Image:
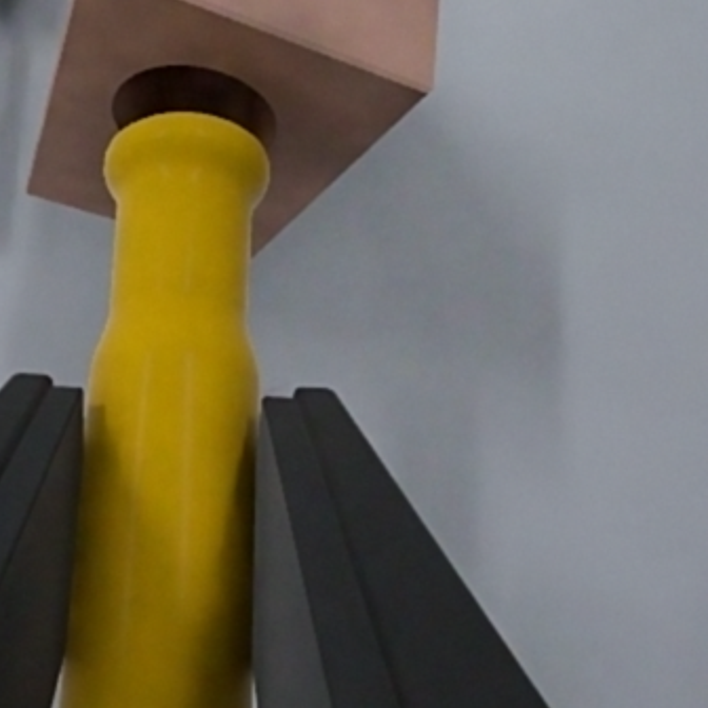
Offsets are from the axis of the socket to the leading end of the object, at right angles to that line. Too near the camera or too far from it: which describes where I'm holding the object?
Too near the camera.

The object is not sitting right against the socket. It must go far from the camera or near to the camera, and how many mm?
Far from the camera, by 2 mm.

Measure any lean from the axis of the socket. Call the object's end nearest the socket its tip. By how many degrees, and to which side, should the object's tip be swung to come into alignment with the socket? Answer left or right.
6 degrees, right

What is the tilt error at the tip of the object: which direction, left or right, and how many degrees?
Left, 6°

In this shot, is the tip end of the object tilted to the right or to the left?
It's tilted to the left.
